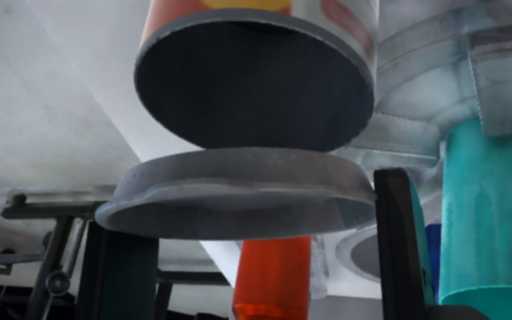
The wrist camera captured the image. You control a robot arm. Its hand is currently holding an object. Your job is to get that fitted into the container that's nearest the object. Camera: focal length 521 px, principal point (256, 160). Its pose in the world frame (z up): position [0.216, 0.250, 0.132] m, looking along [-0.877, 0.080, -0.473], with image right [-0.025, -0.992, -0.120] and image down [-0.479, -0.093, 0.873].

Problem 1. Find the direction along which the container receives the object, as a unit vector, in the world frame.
[0.00, 0.00, -1.00]

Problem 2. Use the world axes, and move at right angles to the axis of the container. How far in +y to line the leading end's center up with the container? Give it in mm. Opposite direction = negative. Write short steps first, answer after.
Move right ≈ -0.7 mm, along [-0.11, -0.99, 0.00]
Move away from the camera ≈ 2.9 mm, along [-0.99, 0.11, 0.00]
y: -0.7 × -0.99 + 2.9 × 0.11 = 1.0 mm
Final answer: 1.0

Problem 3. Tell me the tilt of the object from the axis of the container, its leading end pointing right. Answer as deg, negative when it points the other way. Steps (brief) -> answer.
Leading end at (243, 182)
10 mm back along its center line: (244, 225)
If it were straight, that would be at (237, 222)
The difference has a component of 7.4 px right
At about 4.39 px/mm, that's 7.4 / 4.39 = 1.7 mm
Its back end leans asin(1.7 / 10) = 10° that way, so its leading end points left
Final answer: -10

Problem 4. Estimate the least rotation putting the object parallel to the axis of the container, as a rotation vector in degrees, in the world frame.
[-8, 13, 0]

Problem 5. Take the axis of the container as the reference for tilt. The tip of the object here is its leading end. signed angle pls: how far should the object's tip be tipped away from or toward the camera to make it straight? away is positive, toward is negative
+12°

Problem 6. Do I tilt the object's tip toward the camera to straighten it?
No.

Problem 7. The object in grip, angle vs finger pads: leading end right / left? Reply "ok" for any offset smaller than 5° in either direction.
ok

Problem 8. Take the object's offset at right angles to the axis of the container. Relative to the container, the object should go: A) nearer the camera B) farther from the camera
B

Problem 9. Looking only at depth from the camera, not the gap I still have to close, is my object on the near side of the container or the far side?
It's on the near side.

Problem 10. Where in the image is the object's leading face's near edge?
(254, 146)

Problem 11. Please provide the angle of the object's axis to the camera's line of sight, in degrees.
76

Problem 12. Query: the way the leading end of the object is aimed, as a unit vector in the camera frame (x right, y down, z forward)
[-0.03, -0.96, 0.28]

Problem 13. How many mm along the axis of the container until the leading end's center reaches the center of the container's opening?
24.5 mm

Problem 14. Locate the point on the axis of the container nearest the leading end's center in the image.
(239, 187)

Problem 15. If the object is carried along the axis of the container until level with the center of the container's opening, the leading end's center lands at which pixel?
(256, 97)

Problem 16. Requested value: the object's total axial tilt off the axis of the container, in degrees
15
